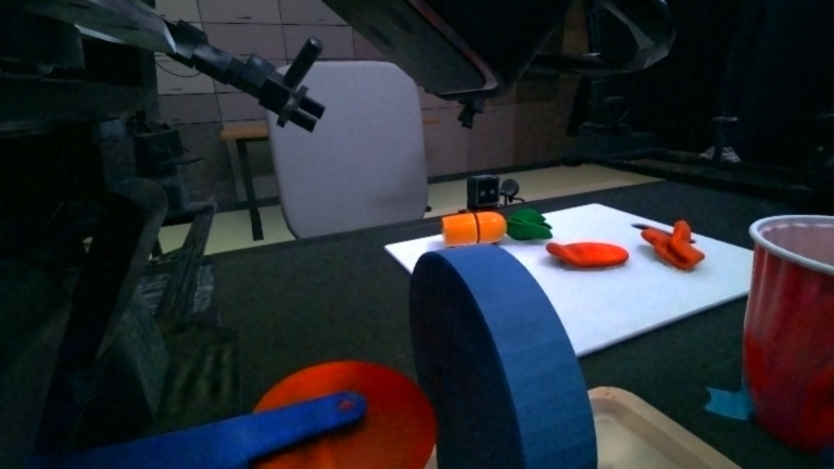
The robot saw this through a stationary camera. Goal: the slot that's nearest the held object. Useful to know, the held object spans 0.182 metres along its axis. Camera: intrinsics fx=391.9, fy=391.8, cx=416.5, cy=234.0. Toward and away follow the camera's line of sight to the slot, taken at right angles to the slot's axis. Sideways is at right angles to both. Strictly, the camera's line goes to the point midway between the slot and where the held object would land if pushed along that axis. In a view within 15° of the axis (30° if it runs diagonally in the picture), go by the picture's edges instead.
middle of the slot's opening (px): (448, 385)
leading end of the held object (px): (430, 405)
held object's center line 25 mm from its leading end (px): (360, 417)
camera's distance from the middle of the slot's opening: 13.5 cm
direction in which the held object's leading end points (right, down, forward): [0.94, -0.03, 0.33]
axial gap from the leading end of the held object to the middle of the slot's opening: 3 mm
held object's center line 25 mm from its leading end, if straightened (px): (360, 425)
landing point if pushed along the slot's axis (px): (439, 402)
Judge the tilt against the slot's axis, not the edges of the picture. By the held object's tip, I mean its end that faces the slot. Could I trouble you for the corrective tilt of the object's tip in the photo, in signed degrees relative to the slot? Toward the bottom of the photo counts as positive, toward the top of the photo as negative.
-5°
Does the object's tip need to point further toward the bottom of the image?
No
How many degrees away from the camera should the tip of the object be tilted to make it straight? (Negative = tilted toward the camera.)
-5°
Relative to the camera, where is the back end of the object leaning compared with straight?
Toward the camera
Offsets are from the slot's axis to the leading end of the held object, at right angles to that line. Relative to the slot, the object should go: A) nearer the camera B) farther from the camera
A
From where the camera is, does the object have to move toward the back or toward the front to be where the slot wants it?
front
